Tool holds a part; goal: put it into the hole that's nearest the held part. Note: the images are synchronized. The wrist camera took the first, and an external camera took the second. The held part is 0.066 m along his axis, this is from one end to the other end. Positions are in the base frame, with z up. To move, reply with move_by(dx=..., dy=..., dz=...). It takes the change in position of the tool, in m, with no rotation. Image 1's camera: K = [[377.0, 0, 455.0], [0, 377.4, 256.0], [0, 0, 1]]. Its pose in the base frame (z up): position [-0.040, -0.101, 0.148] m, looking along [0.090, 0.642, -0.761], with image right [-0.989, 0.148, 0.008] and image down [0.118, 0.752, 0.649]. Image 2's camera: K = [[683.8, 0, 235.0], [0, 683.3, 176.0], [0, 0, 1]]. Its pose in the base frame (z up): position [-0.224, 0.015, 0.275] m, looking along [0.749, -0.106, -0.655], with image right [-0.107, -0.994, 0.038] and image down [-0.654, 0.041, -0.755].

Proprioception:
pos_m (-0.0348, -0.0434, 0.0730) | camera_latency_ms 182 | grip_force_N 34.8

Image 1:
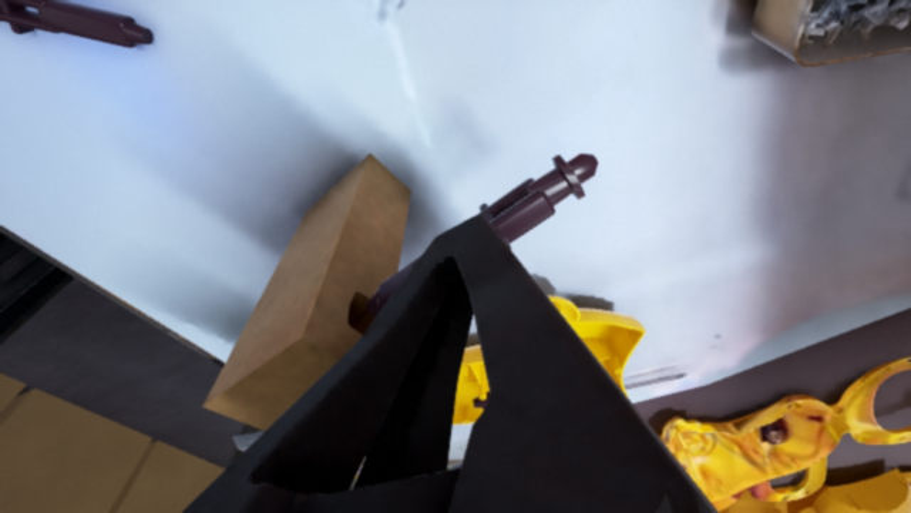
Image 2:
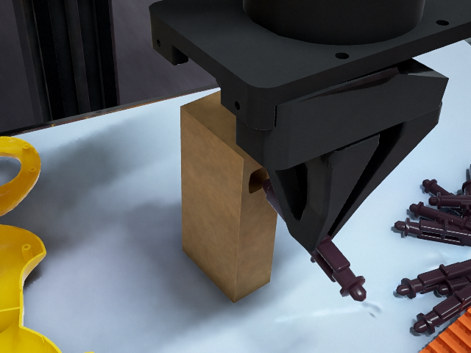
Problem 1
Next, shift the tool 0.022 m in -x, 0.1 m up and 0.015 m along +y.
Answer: move_by(dx=-0.0220, dy=0.0150, dz=0.1000)
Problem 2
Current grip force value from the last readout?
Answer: 34.8 N
